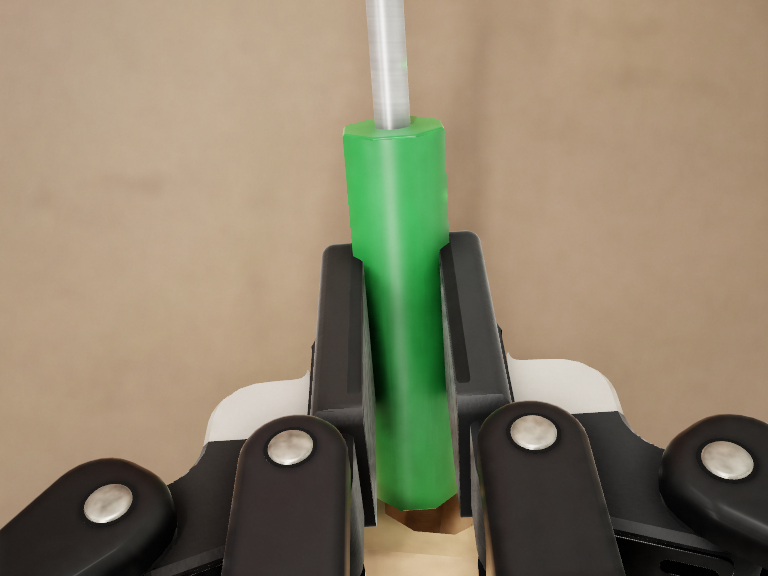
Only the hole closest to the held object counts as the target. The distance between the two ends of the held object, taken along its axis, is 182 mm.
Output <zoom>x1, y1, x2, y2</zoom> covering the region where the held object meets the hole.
<zoom>230, 196, 610, 576</zoom>
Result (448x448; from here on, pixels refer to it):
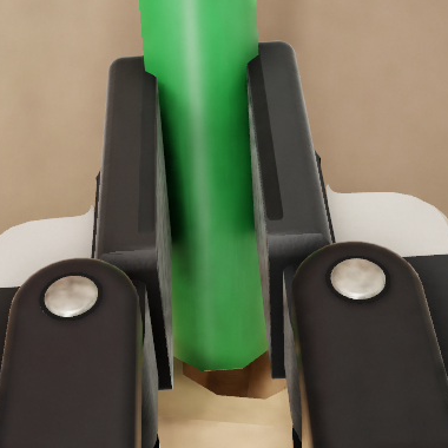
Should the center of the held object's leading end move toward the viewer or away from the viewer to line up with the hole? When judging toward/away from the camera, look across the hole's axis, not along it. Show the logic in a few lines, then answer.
Leading end at [219, 341], hole at [237, 367]
Gap along the axis ≈ 2.2 mm
Pushed straight in, it lands at [217, 354]
Its miss has a component of 9.4 px away from the viewer
Scale that way ≈ 3.53 px/mm
Offset = 9.4 / 3.53 = 2.7 mm
So: Toward
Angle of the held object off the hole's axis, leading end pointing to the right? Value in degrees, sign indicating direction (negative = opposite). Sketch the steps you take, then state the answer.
Leading end at [219, 341]
30 mm back along its center line: [206, 147]
If it were straight, that would be at [246, 138]
The difference has a component of 37.0 px to the left
At about 7.61 px/mm, that's 37.0 / 7.61 = 4.9 mm
Its rear end leans asin(4.9 / 30) = 9° that way, so its leading end points to the right
So: 9
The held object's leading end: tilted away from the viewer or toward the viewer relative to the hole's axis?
Away
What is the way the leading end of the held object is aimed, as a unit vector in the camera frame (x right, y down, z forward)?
[0.07, 0.92, 0.38]
